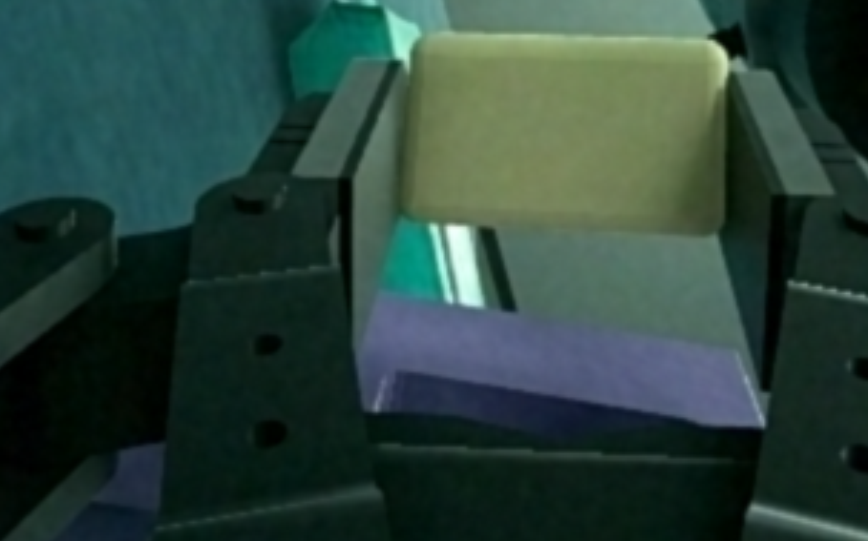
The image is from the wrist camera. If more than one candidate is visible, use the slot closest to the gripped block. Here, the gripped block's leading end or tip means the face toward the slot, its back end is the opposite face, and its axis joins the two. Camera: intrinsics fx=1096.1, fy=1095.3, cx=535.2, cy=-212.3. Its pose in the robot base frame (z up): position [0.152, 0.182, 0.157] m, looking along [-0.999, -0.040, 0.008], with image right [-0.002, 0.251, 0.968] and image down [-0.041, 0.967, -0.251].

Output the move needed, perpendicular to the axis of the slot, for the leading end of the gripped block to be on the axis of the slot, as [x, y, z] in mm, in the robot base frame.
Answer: [-0.1, 0.9, 2.0]
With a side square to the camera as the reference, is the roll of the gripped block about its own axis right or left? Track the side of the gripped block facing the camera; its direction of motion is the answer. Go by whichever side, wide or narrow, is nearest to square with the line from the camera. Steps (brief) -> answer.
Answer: Across its leading end, its midline runs from (407, 216) to (720, 230)
Square to the camera, that would run from (404, 219) to (719, 228)
So it's rolled about 6° left
Final answer: Left
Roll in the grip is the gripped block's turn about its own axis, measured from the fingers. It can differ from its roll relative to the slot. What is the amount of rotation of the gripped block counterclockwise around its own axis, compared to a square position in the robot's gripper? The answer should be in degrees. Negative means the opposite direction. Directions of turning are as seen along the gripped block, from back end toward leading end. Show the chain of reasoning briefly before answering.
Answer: Across its leading end, its midline runs from (407, 216) to (720, 230)
Square in the fingers, that would run from (404, 219) to (719, 227)
So it's rolled about 6° clockwise
Final answer: -6
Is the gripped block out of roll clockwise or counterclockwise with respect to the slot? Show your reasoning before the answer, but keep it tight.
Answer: Across its leading end, its midline runs from (407, 216) to (720, 230)
Matched to the slot, that would run from (404, 220) to (718, 226)
So it's rolled about 8° clockwise
Final answer: Clockwise
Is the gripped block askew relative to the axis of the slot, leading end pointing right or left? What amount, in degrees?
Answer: 9 deg right
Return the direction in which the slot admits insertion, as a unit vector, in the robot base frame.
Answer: [0.00, 0.91, -0.41]
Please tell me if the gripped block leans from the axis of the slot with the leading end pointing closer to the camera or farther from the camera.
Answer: Closer
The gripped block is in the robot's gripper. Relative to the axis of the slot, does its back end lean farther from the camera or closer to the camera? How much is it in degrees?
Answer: 9 deg farther
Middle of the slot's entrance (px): (545, 427)
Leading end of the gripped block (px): (561, 223)
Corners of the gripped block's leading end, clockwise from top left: (394, 226), (419, 207), (718, 221), (723, 241)
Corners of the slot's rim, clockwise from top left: (386, 367), (703, 421), (724, 496), (367, 435)
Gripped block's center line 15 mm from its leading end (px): (563, 107)
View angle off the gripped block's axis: 80 deg
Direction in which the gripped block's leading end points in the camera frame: [-0.02, 0.98, -0.21]
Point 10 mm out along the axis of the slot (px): (557, 352)
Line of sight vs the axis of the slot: 63 deg
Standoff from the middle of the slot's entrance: 26.8 mm
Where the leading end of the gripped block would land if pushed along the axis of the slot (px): (528, 425)
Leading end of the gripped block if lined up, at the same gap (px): (577, 226)
